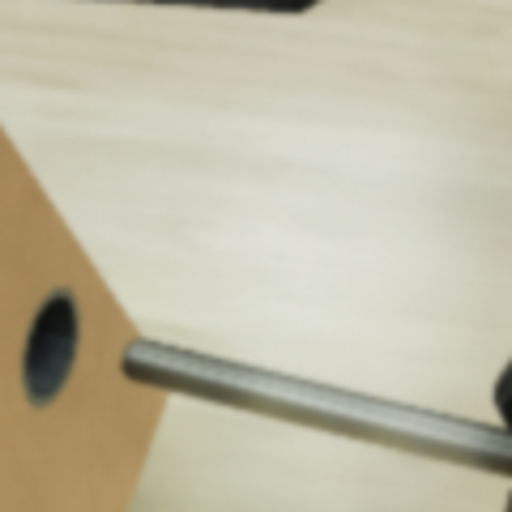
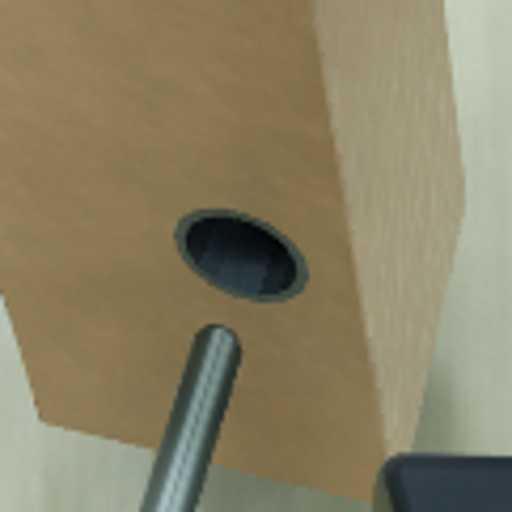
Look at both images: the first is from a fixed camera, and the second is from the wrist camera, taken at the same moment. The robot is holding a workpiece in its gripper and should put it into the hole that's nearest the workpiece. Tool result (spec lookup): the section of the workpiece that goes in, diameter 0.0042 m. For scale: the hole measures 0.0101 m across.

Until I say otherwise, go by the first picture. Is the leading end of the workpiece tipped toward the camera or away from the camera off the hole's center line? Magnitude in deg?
toward, 4°

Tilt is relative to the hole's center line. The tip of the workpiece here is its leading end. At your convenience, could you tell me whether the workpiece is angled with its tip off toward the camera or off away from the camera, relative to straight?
Toward

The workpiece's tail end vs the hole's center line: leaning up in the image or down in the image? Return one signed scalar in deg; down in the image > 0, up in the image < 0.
+2

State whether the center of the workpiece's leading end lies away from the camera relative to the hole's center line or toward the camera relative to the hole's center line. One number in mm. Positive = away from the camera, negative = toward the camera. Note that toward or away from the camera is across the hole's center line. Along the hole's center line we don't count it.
-0.2
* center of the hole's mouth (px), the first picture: (51, 347)
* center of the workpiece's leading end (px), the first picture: (127, 357)
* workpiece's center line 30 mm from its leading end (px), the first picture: (434, 435)
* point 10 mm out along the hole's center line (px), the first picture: (145, 369)
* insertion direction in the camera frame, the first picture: [-0.92, -0.15, 0.37]
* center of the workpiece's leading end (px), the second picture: (221, 334)
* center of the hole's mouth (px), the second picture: (240, 256)
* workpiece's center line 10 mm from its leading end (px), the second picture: (186, 447)
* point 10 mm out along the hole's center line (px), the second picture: (208, 356)
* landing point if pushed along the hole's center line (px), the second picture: (247, 254)
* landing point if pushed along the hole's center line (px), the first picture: (52, 339)
